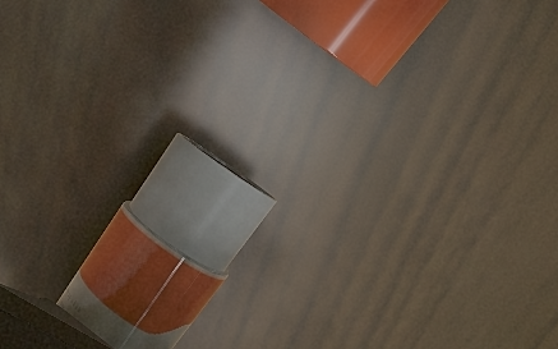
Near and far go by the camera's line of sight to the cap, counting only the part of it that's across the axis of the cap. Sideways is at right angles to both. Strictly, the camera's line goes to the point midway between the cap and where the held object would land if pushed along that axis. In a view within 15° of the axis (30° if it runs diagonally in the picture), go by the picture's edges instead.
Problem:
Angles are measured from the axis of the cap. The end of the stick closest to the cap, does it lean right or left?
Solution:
It leans left.
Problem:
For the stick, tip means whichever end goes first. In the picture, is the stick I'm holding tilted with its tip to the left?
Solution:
Yes
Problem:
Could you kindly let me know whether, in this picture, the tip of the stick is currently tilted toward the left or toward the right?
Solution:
The tip is tilted toward the left.
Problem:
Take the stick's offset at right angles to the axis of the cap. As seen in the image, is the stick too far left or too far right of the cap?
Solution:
Too far right
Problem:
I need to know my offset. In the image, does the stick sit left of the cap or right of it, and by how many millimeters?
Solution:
Right of it, 1.7 mm
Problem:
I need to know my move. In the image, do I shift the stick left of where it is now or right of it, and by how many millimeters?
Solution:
Left of it, 1.7 mm
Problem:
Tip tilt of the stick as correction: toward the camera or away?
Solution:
As correction, the tip should be tilted 10.2° toward the camera.
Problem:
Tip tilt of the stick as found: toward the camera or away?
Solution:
As found, the tip is tilted 10.2° away from the camera.
